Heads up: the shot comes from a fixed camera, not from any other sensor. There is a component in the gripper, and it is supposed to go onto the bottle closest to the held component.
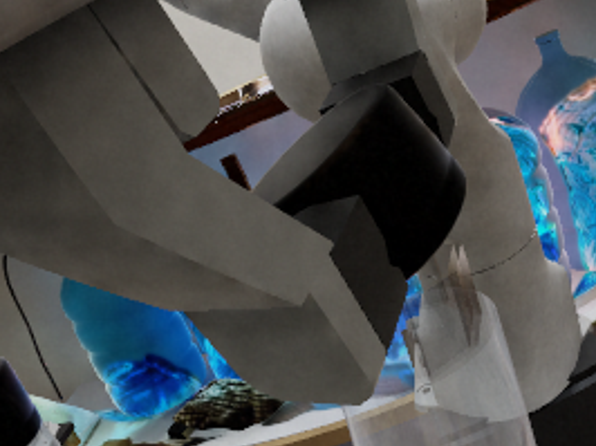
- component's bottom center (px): (385, 236)
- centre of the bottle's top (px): (389, 272)
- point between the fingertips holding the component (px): (391, 243)
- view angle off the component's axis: 66 degrees
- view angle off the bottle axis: 66 degrees
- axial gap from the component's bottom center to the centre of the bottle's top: 7.1 mm
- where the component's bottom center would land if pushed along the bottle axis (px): (400, 276)

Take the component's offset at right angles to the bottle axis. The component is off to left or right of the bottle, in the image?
Right

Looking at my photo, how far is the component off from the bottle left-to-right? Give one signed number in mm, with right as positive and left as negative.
+1.3 mm

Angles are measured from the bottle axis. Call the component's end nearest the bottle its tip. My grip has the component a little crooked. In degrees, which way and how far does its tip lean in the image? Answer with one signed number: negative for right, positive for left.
-20°

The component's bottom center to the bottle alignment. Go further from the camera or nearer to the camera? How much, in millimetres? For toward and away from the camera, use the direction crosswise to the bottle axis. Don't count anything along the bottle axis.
3.1 mm further

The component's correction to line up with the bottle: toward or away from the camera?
Away
